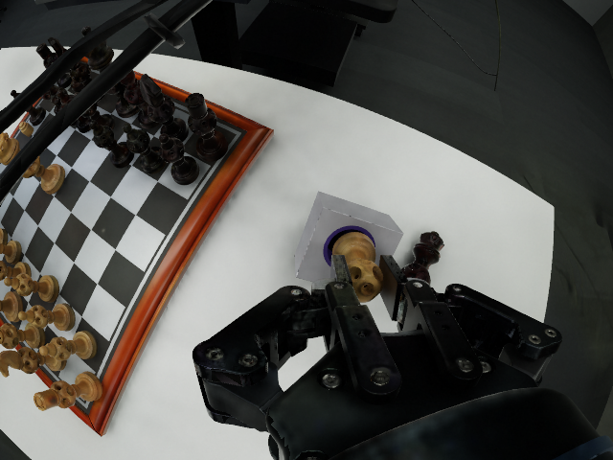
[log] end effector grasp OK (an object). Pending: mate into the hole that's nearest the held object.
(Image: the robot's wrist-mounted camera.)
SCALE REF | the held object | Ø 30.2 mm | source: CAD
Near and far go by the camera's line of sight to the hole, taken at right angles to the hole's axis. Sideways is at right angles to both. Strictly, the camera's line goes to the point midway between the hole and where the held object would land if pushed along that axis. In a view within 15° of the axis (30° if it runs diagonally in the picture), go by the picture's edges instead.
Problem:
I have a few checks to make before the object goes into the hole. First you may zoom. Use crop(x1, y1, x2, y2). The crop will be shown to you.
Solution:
crop(300, 190, 450, 340)
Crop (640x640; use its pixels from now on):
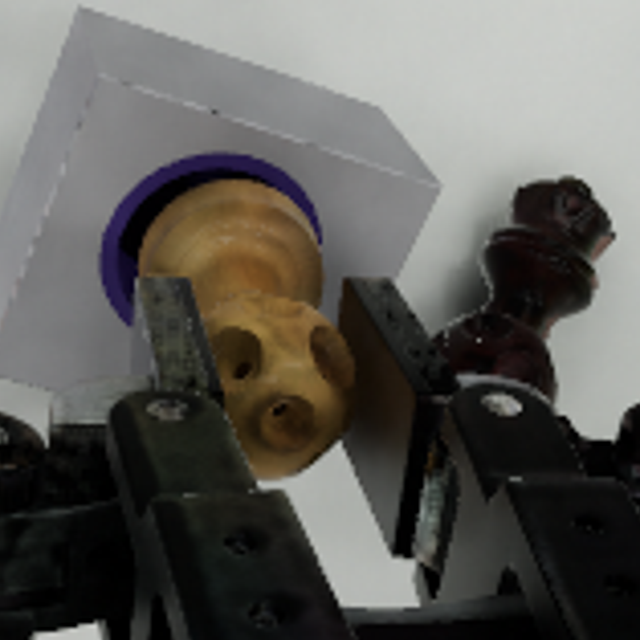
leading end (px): [228, 264]
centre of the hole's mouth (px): [212, 256]
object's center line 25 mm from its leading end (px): [251, 328]
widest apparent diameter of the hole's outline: 192 px
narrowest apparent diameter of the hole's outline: 166 px
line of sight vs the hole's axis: 30°
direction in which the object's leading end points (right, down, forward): [0.01, -0.31, 0.95]
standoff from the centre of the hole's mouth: 4.2 mm
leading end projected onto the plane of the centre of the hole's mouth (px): [223, 252]
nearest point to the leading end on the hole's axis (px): [216, 268]
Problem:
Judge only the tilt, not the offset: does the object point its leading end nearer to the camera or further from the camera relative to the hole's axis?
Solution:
further
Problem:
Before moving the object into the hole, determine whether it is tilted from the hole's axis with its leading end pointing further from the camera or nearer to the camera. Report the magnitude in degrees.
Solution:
further, 7°
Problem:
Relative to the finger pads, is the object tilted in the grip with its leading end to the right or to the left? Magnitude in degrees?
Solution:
right, 1°
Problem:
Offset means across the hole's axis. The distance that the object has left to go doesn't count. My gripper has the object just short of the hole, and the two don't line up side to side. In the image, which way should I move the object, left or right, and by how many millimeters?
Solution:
Left, 2.1 mm
